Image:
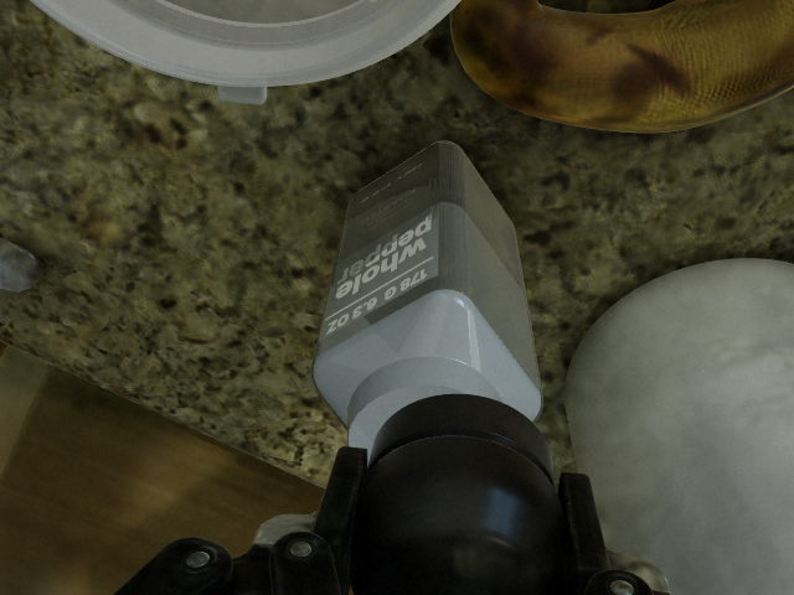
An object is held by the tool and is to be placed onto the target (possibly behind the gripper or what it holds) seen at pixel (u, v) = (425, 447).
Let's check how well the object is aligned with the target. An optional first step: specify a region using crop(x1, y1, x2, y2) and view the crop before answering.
crop(280, 145, 730, 595)
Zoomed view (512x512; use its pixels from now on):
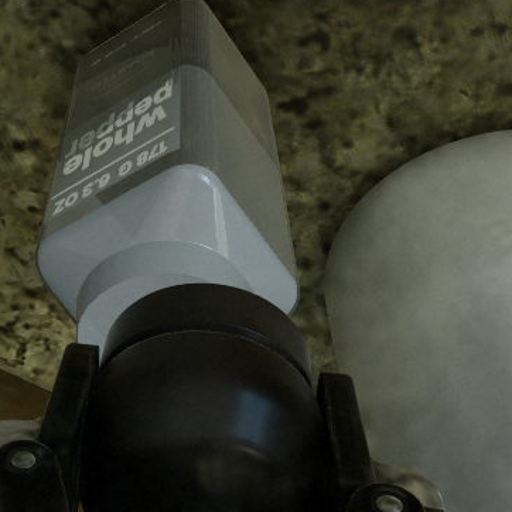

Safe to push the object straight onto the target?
No. Tilt the object's back end 3° right, pivoting on its leading end. Move the object 9.3 mm left and 1.5 mm towards the camera. Then push it straight on.

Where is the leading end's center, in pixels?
(205, 362)

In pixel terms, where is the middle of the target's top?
(165, 344)

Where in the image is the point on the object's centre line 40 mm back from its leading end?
(198, 510)

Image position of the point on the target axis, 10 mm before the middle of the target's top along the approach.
(164, 375)

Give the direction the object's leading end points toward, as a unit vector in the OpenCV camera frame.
[0.10, -0.53, 0.84]

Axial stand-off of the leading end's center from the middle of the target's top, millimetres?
4.4 mm

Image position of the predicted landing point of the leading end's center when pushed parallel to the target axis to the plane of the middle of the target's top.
(205, 349)
